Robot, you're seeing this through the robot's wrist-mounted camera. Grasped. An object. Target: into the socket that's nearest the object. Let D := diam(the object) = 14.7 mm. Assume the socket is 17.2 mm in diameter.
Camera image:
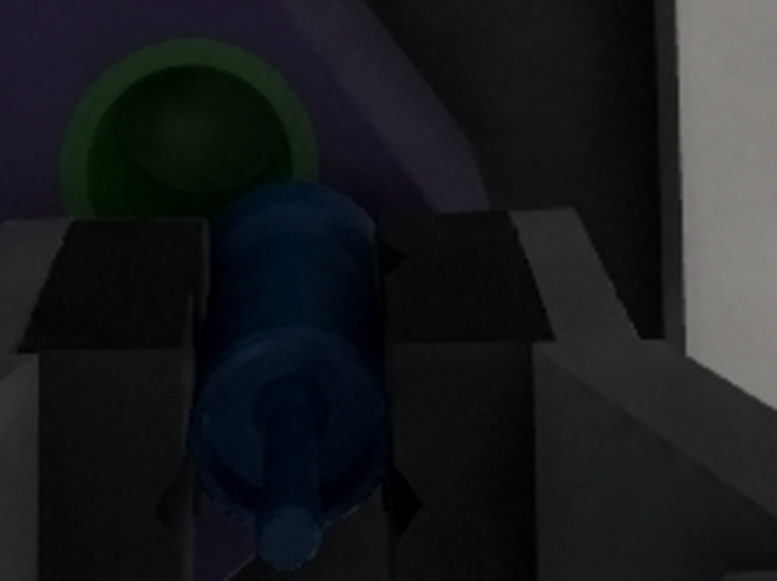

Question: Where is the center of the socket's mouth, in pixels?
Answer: (189, 170)
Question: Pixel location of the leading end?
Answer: (293, 269)
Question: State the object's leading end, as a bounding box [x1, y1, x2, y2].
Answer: [199, 177, 387, 360]
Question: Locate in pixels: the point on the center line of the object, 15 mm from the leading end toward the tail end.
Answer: (290, 431)
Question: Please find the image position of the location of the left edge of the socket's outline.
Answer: (86, 158)
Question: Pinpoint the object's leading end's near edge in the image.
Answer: (305, 177)
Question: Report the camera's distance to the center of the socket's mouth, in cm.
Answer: 10.2 cm
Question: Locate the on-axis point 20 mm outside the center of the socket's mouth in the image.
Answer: (154, 325)
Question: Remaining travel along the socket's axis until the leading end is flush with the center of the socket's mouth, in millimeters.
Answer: 5.5 mm
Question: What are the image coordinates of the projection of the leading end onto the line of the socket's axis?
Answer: (181, 205)
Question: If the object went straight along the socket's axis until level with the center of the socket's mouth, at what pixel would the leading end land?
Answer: (294, 230)
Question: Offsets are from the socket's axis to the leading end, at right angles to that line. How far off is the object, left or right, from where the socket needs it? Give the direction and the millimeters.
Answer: 9.3 mm right
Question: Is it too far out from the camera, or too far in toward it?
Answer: Too far out from the camera, 3.8 mm.
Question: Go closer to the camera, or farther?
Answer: Closer.
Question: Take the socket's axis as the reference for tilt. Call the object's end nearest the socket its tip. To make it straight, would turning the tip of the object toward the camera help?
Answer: No
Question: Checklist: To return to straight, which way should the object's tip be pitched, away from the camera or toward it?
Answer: The tip should be pitched 6° away from the camera.
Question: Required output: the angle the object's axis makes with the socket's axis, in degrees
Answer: 6
